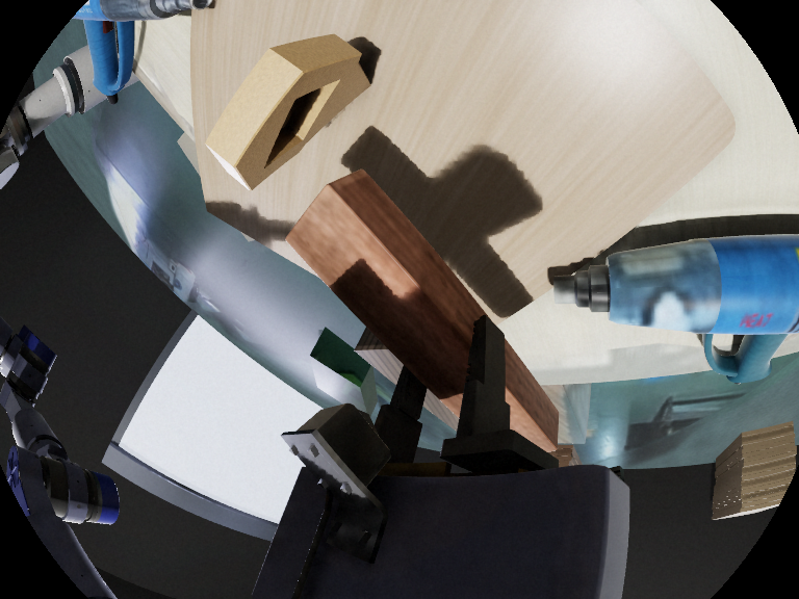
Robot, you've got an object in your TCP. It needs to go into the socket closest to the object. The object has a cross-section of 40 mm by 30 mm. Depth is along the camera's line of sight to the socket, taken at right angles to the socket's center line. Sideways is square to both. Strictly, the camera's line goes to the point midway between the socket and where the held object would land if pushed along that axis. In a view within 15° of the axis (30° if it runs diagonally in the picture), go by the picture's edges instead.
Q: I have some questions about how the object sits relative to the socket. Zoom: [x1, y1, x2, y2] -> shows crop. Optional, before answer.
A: [150, 0, 620, 470]
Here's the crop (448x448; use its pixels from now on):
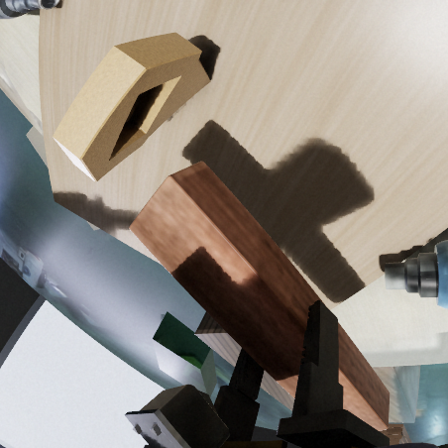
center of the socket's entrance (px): [143, 117]
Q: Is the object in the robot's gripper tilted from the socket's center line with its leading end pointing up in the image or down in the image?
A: up
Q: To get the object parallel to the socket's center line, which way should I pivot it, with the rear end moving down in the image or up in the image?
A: up
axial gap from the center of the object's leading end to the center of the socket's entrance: 30.1 mm
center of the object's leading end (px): [164, 193]
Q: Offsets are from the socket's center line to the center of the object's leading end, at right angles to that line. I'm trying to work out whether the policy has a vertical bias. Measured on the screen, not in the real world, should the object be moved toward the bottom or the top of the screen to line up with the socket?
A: Top
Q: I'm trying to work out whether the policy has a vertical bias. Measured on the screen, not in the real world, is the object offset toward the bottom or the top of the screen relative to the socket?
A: Bottom
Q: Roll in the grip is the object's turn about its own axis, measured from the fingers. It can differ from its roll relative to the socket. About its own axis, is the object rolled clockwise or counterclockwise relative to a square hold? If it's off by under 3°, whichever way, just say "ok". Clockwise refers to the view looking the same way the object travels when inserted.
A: ok
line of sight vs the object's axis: 79.0°
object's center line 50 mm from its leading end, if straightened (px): [238, 257]
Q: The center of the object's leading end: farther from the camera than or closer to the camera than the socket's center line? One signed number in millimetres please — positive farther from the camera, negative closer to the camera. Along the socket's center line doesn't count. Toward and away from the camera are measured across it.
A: 12.3
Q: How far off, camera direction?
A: 12.3 mm too far from the camera.
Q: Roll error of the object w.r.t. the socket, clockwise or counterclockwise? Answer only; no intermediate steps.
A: clockwise
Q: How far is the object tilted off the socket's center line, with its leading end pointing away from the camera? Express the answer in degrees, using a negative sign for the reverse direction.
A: 8.0
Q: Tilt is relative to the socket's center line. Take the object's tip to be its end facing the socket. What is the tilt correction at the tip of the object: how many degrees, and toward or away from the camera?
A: 8.0° toward the camera
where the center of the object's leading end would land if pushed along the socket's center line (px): [119, 155]
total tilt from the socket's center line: 10.4°
